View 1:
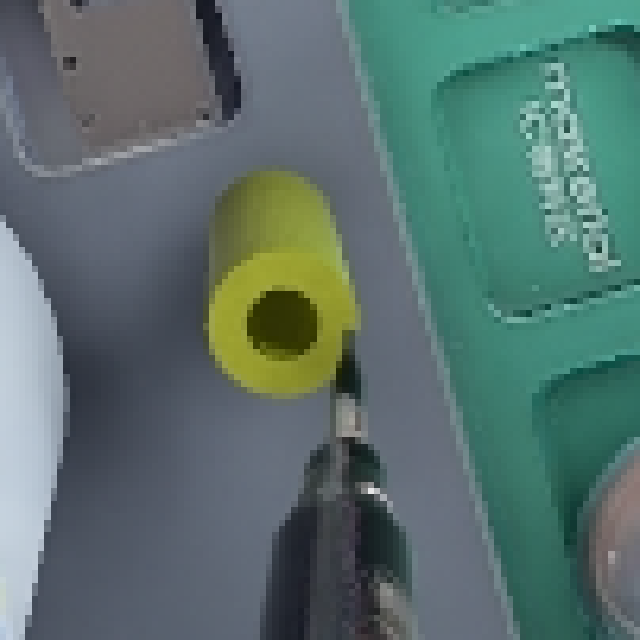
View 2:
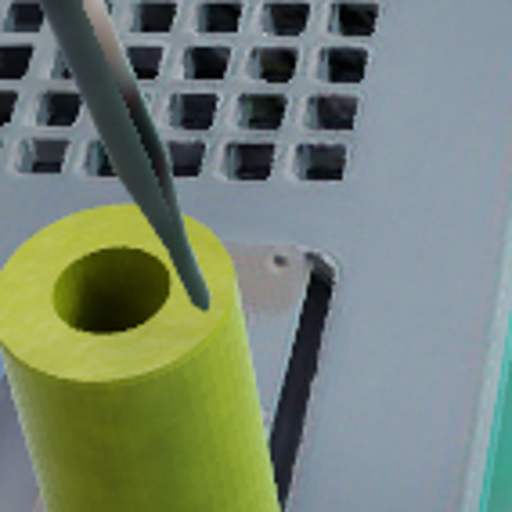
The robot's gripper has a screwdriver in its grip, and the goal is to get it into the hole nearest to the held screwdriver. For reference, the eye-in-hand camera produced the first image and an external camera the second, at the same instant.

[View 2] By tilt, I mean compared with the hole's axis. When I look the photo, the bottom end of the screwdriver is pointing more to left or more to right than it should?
right
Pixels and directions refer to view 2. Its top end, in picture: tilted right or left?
left
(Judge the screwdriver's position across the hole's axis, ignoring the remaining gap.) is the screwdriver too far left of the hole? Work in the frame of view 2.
no
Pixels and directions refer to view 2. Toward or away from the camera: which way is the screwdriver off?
Toward the camera
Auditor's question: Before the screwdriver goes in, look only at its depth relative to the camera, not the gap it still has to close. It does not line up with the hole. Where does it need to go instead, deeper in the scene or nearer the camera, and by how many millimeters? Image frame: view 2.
Deeper in the scene, 4 mm
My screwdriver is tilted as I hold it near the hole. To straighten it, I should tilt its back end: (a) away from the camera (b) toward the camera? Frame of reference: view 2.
a
